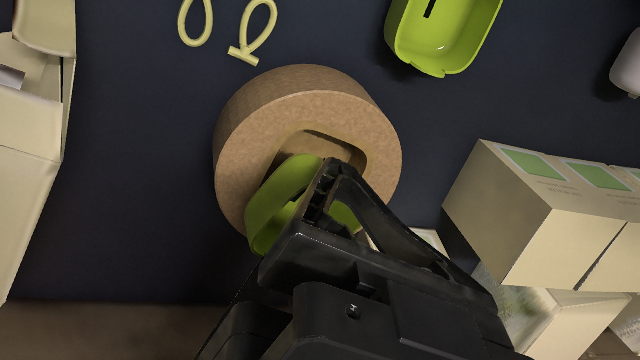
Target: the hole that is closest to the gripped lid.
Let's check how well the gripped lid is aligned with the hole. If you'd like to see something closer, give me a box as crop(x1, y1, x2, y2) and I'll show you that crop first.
crop(180, 20, 470, 310)
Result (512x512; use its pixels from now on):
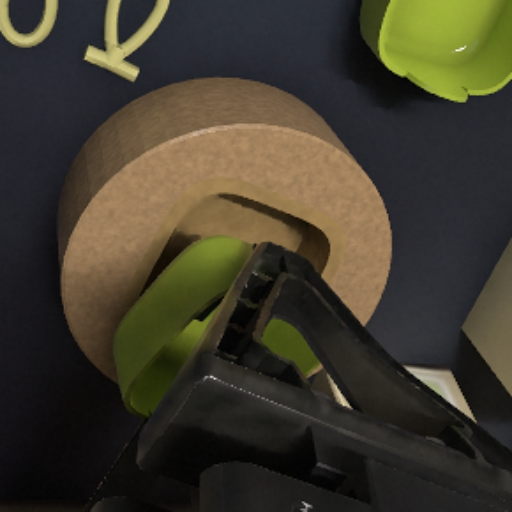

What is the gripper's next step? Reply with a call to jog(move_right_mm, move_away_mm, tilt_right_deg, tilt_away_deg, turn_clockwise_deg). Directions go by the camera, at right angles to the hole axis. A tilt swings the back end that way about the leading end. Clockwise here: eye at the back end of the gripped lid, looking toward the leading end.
jog(7.9, 6.2, -3, -11, -10)

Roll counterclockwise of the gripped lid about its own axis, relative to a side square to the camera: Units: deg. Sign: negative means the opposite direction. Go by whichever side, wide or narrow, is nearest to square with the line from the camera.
34
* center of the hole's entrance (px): [233, 282]
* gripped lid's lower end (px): [208, 303]
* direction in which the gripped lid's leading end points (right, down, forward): [-0.33, -0.67, 0.66]
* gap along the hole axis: 13 mm
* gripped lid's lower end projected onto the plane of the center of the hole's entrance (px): [198, 274]
